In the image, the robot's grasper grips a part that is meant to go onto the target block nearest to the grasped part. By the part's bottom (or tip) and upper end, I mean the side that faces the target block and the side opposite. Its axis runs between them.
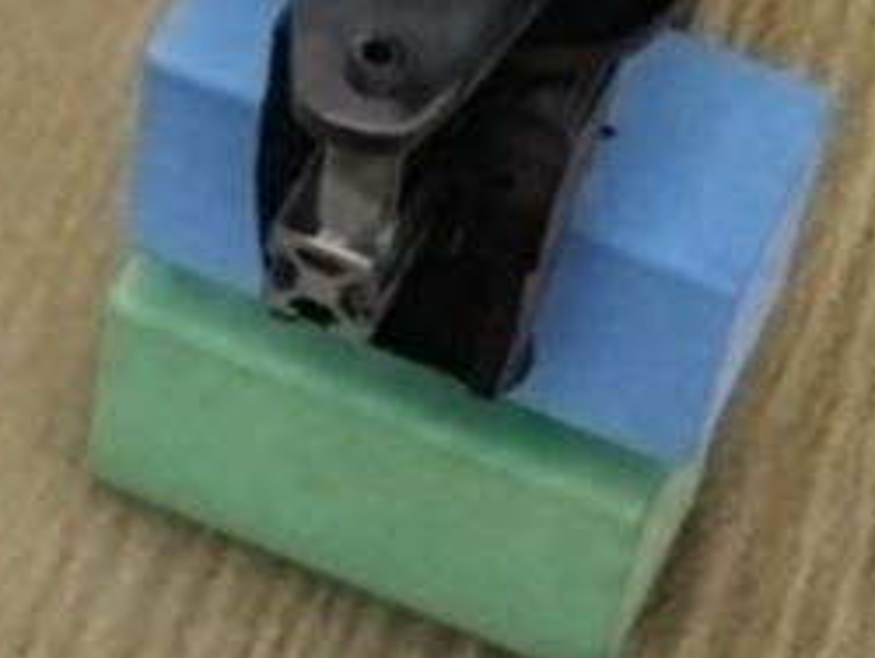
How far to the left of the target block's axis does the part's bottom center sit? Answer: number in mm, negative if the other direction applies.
-2

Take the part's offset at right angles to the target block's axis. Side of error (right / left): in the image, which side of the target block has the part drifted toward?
Right

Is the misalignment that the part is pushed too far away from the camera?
No

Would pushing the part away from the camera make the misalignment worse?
No

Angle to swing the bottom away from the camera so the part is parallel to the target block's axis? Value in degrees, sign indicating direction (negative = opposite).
0

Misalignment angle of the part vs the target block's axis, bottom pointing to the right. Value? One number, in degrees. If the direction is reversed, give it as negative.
0

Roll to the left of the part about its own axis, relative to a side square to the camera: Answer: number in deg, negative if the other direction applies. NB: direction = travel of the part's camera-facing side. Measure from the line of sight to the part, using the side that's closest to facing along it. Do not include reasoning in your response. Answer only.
13

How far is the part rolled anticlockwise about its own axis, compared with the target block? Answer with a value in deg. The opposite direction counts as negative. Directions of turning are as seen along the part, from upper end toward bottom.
-1

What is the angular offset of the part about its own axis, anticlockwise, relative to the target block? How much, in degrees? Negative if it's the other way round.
-1

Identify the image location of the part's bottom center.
[454, 263]

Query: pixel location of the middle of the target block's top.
[423, 303]

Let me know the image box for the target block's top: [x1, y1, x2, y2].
[98, 106, 742, 510]

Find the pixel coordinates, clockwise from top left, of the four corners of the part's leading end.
[230, 56], [787, 277], [689, 479], [114, 248]

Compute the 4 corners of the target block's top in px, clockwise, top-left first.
[210, 106], [742, 306], [647, 510], [98, 300]

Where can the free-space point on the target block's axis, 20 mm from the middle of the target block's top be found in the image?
[449, 171]

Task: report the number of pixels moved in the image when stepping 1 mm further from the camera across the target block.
7.6

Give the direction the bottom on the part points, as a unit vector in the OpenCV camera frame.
[-0.14, 0.57, 0.81]

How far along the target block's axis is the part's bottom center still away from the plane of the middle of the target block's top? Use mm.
11 mm

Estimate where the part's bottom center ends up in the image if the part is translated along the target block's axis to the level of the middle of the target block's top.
[440, 333]
